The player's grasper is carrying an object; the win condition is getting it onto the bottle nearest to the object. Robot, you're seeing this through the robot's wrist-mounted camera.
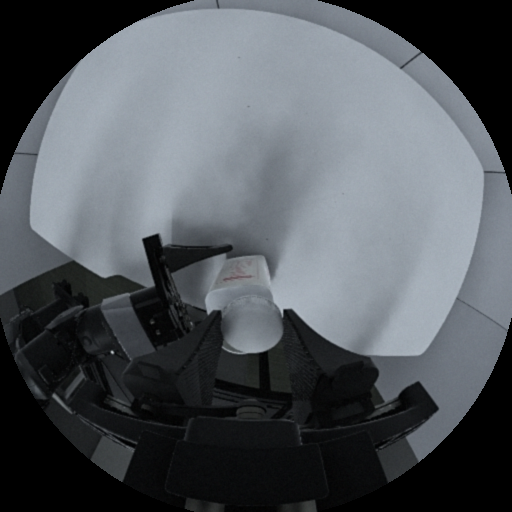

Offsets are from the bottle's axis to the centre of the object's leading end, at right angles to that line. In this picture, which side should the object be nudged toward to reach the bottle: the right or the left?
It should be nudged toward the left.
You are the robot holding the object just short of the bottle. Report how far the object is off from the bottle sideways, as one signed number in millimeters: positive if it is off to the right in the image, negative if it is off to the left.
+8.6 mm
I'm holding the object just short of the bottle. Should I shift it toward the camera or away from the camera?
I should shift it away from the camera.
